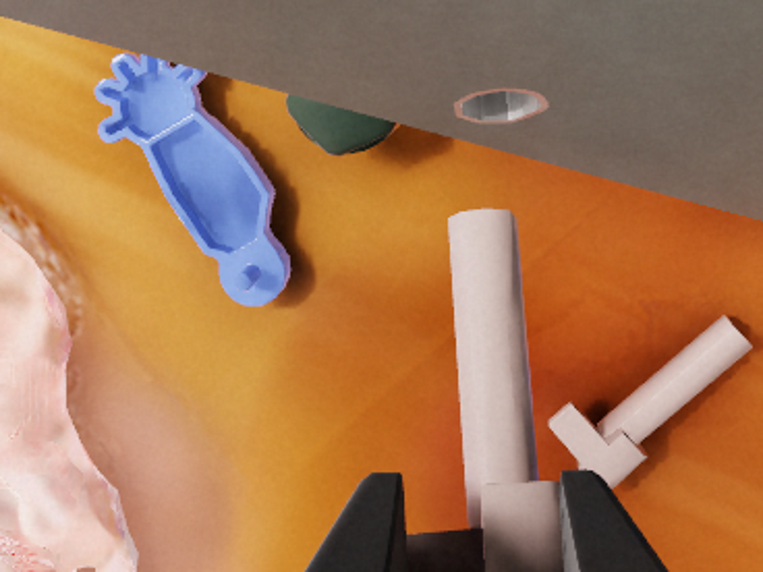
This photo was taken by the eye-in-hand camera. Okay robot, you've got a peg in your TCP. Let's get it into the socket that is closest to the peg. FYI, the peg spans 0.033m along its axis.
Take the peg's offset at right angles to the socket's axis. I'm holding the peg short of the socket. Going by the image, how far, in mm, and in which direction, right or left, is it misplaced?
2.4 mm, left
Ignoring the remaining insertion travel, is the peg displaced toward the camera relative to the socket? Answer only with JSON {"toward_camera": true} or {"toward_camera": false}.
{"toward_camera": true}
